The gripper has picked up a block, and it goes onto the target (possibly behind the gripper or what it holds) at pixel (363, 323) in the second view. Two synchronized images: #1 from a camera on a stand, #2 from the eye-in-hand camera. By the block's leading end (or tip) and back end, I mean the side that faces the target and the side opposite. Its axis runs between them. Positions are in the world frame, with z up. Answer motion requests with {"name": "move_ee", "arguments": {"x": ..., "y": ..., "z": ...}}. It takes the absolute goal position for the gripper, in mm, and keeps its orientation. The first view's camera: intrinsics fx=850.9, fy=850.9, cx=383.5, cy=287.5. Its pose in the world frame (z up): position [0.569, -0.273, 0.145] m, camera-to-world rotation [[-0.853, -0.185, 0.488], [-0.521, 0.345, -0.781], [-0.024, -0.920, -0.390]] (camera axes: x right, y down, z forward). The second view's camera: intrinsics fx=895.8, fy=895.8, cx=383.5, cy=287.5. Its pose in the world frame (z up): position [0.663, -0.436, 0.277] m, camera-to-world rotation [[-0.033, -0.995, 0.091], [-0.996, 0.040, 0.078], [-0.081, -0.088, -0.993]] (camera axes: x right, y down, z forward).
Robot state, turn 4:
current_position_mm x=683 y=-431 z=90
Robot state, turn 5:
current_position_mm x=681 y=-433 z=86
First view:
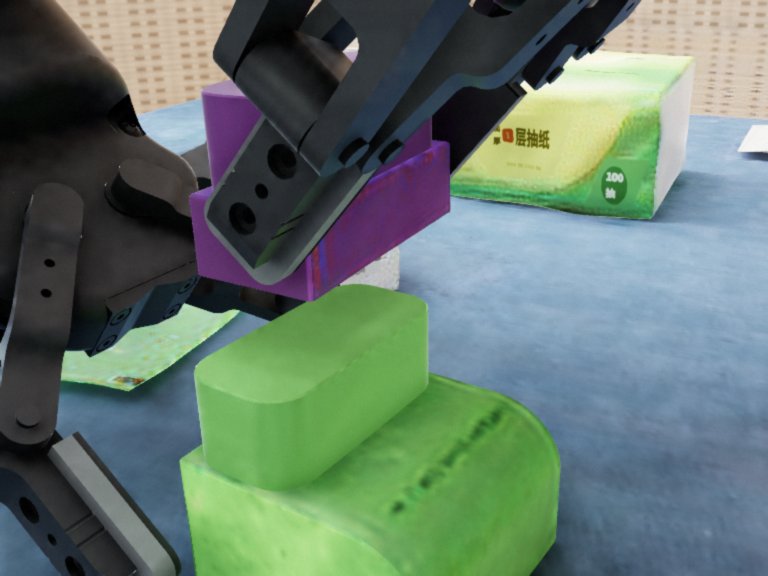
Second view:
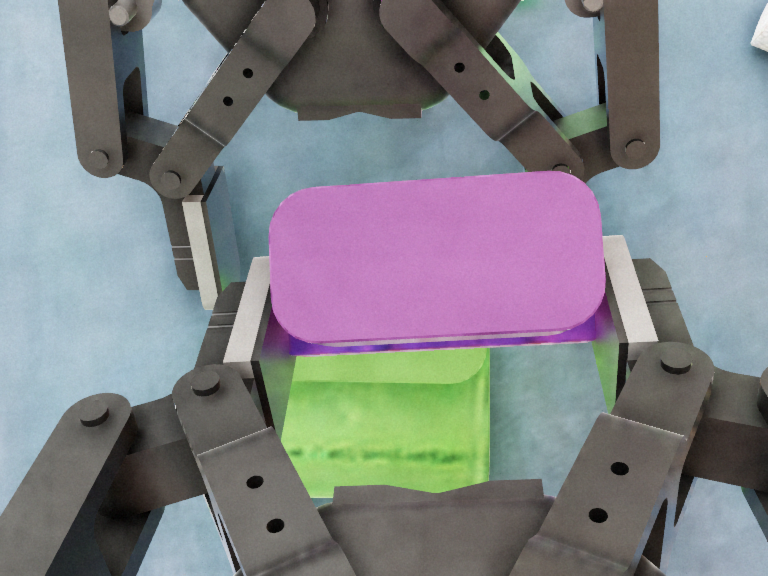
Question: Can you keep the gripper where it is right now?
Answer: {"name": "move_ee", "arguments": {"x": 681, "y": -433, "z": 86}}
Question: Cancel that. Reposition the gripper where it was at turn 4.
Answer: {"name": "move_ee", "arguments": {"x": 683, "y": -431, "z": 90}}
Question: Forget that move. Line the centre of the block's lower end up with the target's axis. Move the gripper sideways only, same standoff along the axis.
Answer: {"name": "move_ee", "arguments": {"x": 673, "y": -414, "z": 86}}
